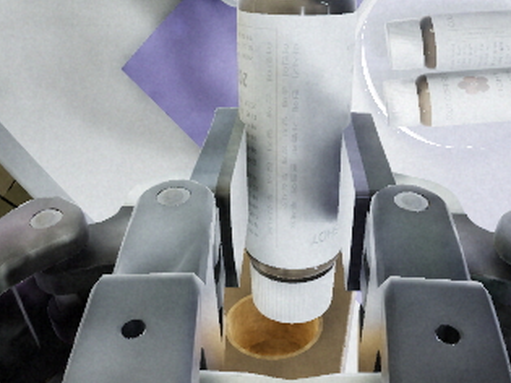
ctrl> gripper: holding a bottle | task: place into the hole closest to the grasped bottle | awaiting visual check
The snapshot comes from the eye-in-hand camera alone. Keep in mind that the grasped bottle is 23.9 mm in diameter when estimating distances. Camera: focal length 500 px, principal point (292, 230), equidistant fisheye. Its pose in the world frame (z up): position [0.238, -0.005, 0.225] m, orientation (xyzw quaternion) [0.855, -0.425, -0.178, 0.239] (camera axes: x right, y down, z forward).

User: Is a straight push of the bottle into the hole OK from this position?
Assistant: No. Shift the bottle 5.2 mm left and 1.3 mm to the near side. Then guide it straight in.
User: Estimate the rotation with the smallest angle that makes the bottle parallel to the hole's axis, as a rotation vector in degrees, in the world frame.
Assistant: [1, -1, 1]
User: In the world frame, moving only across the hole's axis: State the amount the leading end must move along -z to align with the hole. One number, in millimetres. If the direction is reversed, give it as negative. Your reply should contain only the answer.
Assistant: -2.0
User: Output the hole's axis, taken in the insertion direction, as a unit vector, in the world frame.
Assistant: [-0.81, -0.59, 0.00]
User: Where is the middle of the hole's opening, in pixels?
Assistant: (273, 322)
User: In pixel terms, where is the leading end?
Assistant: (292, 297)
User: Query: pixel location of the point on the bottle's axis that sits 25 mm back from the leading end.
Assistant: (293, 217)
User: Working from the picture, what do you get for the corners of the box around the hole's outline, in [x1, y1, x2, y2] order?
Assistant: [228, 292, 318, 356]
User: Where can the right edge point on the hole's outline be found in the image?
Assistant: (318, 320)
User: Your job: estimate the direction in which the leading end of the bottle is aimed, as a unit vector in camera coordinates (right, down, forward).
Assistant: [-0.01, 0.84, 0.54]
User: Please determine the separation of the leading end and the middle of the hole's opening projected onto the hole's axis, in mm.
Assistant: 7.8
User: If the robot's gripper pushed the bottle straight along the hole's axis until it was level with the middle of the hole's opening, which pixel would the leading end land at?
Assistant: (292, 318)
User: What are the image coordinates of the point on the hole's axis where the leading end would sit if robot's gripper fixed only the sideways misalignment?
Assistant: (272, 301)
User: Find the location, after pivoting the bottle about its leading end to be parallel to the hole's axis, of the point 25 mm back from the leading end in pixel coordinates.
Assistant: (290, 219)
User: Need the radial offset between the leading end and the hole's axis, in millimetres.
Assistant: 5.4
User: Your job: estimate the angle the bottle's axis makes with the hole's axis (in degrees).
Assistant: 2
